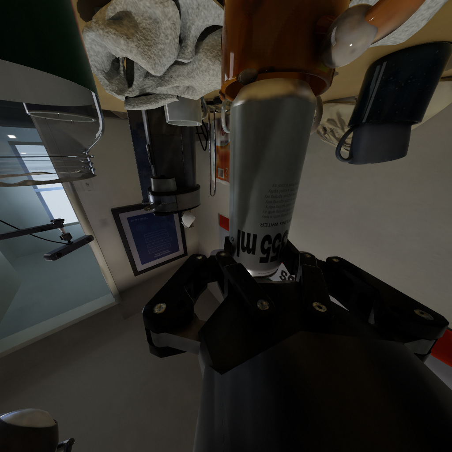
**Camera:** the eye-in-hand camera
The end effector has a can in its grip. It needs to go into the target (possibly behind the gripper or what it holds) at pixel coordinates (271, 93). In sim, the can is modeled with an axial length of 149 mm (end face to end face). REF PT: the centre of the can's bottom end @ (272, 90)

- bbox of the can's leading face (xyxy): [238, 75, 311, 100]
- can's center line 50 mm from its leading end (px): (264, 168)
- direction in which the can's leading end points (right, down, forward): [0.00, -0.89, -0.45]
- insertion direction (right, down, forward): [0.01, -0.90, -0.44]
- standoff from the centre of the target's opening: 6.8 mm
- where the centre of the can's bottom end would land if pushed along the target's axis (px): (274, 77)
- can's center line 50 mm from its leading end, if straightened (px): (263, 168)
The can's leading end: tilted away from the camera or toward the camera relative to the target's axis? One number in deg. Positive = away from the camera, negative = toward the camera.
-1
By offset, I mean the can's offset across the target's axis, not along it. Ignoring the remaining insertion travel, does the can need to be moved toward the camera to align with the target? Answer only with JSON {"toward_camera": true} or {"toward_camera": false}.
{"toward_camera": false}
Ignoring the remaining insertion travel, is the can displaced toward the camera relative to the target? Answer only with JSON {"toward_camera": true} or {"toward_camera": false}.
{"toward_camera": true}
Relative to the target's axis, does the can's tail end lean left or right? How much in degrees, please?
right, 1°
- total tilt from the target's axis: 1°
